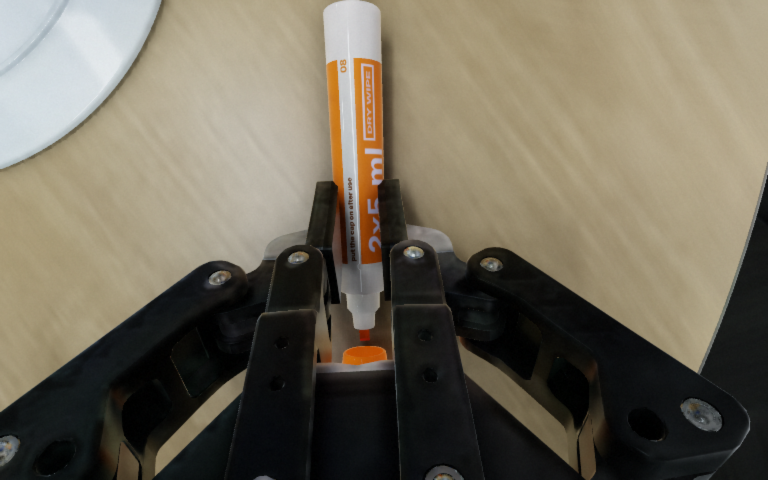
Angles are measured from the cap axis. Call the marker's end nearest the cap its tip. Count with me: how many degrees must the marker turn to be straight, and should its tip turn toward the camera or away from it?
5 degrees, toward the camera.

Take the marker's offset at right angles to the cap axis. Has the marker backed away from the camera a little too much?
Yes

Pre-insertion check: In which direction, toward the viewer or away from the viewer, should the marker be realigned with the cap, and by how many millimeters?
Toward the viewer, 2.1 mm
